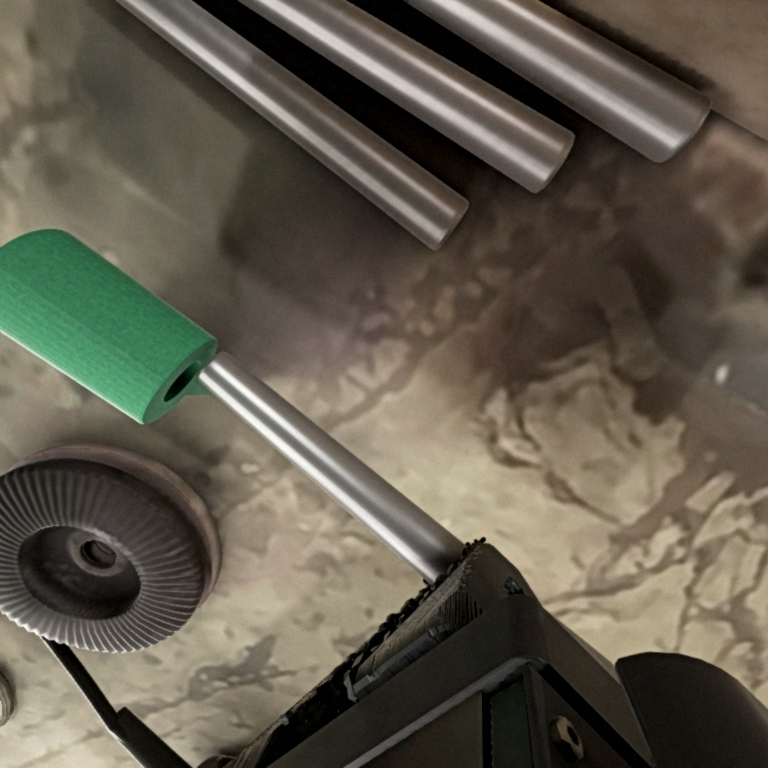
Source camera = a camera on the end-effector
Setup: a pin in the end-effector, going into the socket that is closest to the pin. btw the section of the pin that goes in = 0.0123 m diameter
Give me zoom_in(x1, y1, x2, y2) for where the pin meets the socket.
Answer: zoom_in(140, 270, 360, 490)
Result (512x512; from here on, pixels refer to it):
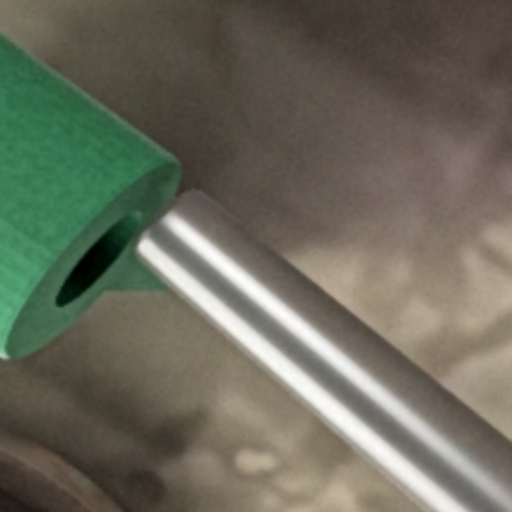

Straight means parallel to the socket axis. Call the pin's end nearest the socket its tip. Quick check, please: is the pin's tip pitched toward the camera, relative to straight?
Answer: No

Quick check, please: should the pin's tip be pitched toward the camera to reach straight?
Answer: Yes

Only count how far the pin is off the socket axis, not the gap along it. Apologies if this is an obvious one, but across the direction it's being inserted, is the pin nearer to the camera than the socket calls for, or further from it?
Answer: nearer

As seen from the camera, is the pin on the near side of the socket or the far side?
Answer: near

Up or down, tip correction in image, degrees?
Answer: Down 5°

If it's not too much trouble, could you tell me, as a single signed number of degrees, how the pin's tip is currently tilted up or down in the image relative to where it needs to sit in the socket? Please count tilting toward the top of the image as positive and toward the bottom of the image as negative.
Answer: +5°

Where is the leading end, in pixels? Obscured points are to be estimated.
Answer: (163, 219)

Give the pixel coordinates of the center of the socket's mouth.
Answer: (99, 258)

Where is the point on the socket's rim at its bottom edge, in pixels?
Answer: (58, 307)

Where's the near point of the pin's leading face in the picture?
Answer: (155, 211)

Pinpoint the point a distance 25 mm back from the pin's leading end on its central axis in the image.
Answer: (330, 358)

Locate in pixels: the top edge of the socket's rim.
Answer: (139, 212)

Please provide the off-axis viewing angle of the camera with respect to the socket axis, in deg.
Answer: 77°

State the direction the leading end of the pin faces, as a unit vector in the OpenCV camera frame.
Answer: [-0.74, -0.66, -0.11]

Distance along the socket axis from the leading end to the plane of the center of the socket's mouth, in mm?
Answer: 3.3 mm

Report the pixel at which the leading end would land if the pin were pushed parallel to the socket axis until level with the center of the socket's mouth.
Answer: (139, 201)
